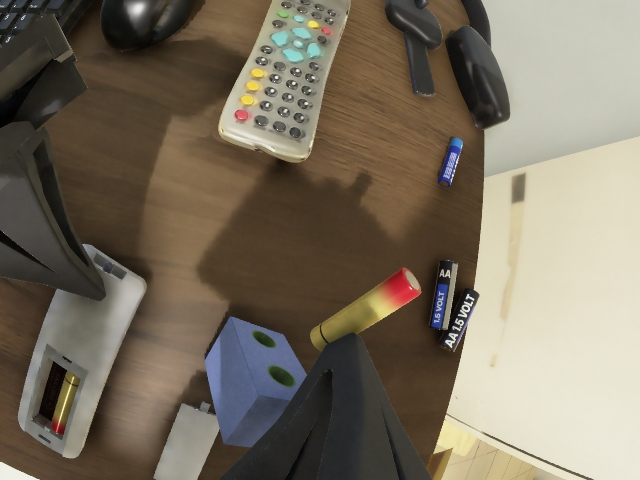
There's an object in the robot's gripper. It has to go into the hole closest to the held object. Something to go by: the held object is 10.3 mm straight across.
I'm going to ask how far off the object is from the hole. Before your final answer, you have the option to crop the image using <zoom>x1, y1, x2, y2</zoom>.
<zoom>220, 260, 420, 460</zoom>
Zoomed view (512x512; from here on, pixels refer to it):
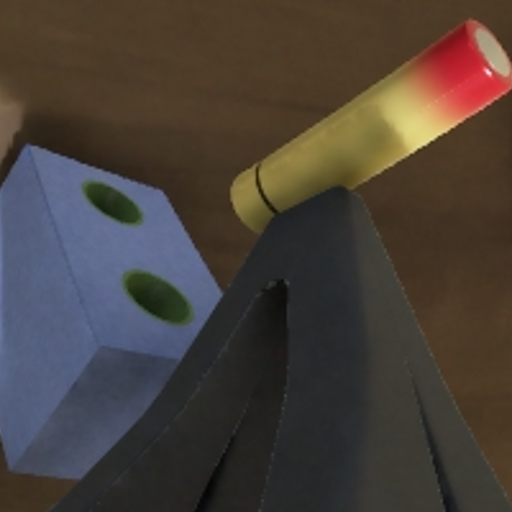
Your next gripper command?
Swing the object's tail end 18° left and 21° to the far side, pivoting on its leading end. Shift the object 3.8 mm left and 0.5 mm to the far side. Then slide it straight in.
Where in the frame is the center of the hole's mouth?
(158, 297)
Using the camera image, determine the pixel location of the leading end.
(251, 207)
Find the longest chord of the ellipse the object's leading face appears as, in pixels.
68 px
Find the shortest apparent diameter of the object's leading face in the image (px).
42 px
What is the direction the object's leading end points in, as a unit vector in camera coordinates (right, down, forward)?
[-0.68, 0.59, 0.45]
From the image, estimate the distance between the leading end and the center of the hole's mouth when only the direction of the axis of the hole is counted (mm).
22.0 mm
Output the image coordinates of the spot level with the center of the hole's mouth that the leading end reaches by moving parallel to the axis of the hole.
(177, 311)
